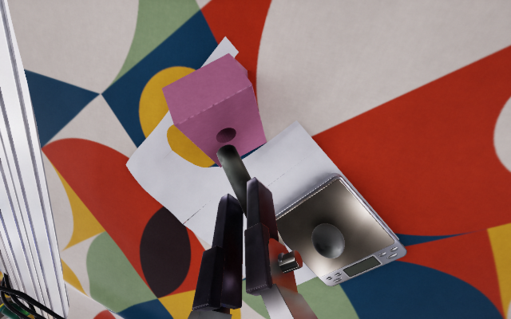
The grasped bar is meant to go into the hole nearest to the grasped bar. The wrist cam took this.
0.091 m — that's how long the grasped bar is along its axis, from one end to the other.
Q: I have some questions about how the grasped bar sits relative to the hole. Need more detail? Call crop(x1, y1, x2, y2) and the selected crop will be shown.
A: crop(160, 90, 280, 210)
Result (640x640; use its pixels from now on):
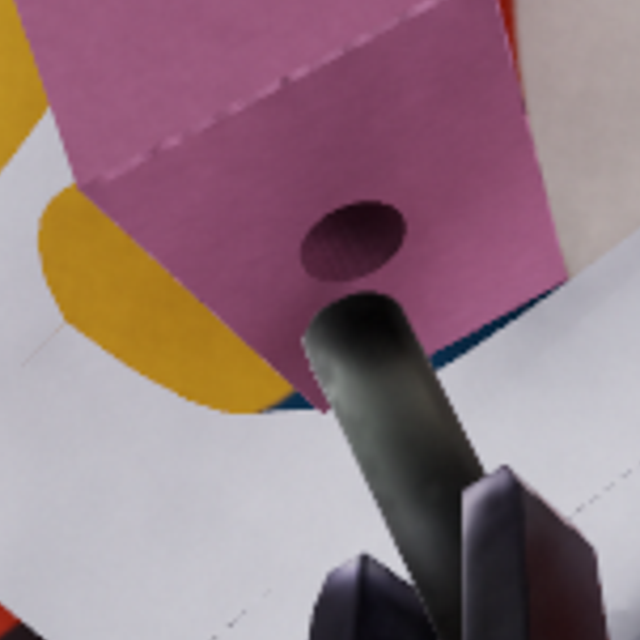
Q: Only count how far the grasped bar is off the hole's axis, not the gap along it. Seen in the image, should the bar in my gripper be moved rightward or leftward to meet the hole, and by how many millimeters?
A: Rightward, 5.5 mm
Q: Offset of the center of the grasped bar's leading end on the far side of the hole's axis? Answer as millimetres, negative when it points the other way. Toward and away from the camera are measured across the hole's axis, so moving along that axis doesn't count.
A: 3.2
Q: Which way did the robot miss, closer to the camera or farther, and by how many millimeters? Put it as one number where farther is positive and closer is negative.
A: +3.2 mm
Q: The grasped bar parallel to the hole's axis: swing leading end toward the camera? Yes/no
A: No
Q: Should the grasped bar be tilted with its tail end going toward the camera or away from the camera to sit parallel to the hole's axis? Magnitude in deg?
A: Toward, 12 degrees
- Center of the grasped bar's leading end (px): (341, 304)
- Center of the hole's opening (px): (354, 243)
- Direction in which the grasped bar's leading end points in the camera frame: [-0.46, -0.86, 0.24]
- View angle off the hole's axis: 53 degrees
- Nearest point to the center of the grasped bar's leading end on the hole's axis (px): (370, 276)
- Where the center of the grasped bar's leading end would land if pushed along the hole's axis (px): (326, 271)
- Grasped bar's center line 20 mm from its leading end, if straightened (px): (395, 415)
